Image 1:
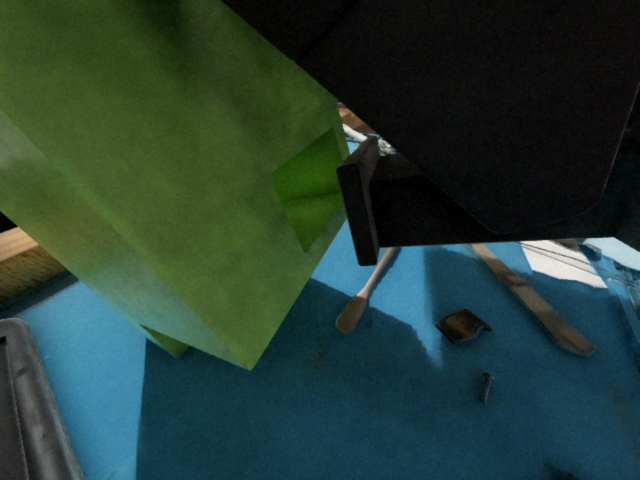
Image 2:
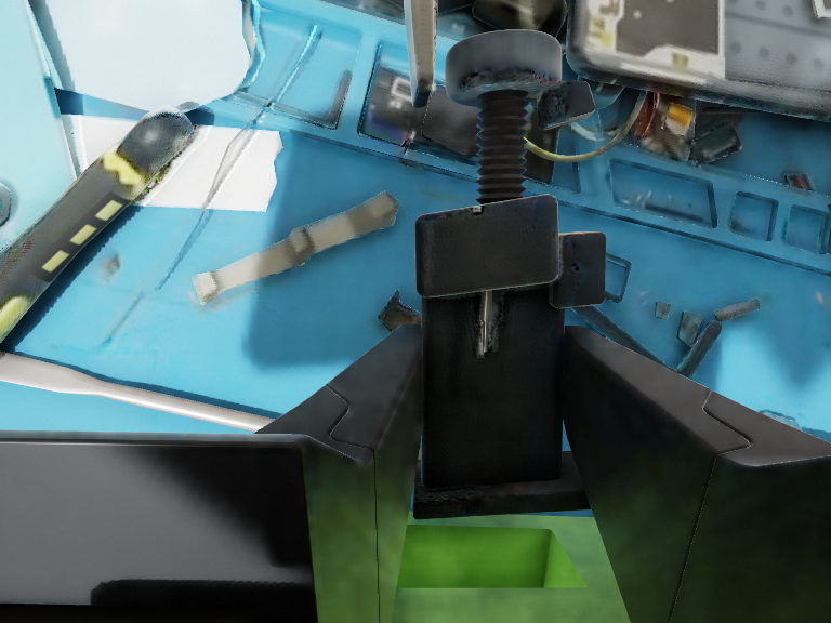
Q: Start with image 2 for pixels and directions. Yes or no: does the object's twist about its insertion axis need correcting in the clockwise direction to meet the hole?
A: No
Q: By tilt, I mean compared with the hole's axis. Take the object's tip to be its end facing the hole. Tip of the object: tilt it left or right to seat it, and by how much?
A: Left by 8°
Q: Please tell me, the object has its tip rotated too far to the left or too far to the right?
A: Too far to the right.
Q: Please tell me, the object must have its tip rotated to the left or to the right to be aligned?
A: To the left.
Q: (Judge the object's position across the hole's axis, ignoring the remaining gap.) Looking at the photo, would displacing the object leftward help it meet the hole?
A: Yes
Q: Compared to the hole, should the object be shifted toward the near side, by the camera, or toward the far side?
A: Toward the near side, 3 mm.
